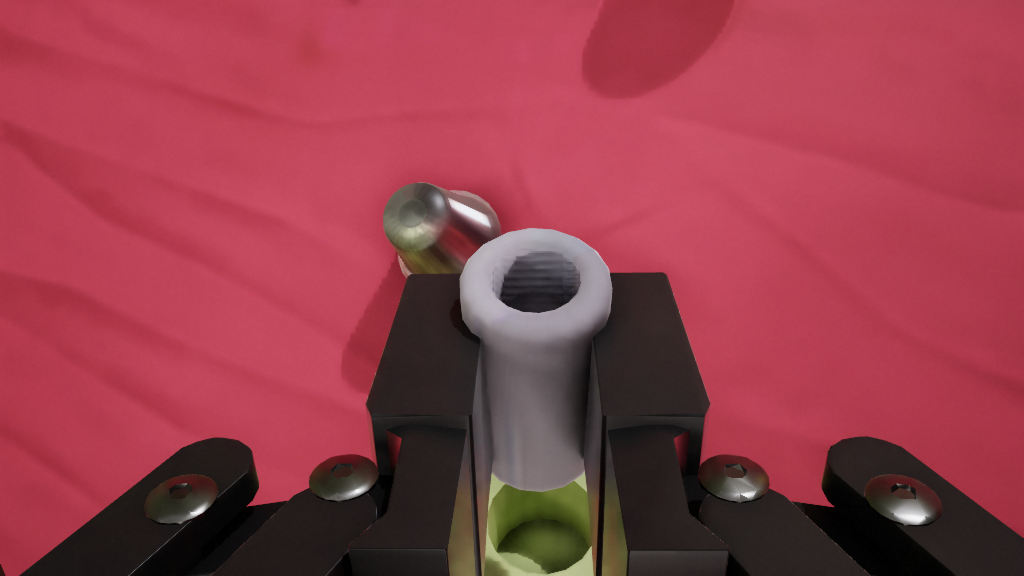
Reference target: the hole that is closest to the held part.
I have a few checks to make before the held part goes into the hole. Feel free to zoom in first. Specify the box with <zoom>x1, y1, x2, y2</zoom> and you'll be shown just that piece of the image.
<zoom>260, 86, 750, 576</zoom>
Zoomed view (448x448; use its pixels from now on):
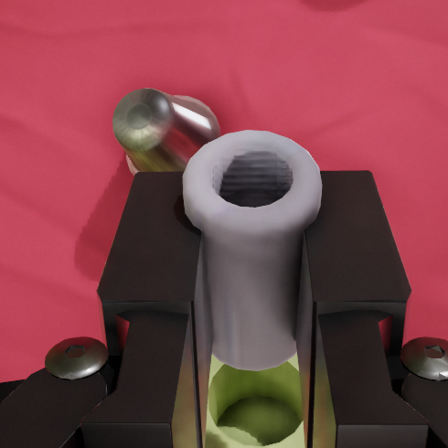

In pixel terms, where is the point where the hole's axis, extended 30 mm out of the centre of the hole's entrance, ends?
[253, 269]

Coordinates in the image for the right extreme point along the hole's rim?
[308, 395]

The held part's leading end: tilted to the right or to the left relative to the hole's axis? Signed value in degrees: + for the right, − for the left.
-1

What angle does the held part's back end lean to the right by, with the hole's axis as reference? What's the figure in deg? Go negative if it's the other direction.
+1

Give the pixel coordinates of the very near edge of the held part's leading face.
[255, 374]

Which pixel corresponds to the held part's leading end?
[253, 323]

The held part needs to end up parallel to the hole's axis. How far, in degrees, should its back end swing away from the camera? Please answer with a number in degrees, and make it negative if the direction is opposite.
-1

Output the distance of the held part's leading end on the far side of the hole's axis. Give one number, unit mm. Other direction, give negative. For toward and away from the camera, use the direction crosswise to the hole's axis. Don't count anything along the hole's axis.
-1.8

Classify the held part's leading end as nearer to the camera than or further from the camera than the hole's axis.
nearer

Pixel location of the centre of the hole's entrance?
[257, 397]

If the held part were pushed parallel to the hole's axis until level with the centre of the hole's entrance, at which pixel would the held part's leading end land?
[256, 410]

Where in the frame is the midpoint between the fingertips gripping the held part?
[255, 244]

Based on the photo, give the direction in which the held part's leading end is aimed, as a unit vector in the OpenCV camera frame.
[0.03, 0.66, 0.75]

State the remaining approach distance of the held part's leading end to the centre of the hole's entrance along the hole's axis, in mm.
22.0 mm
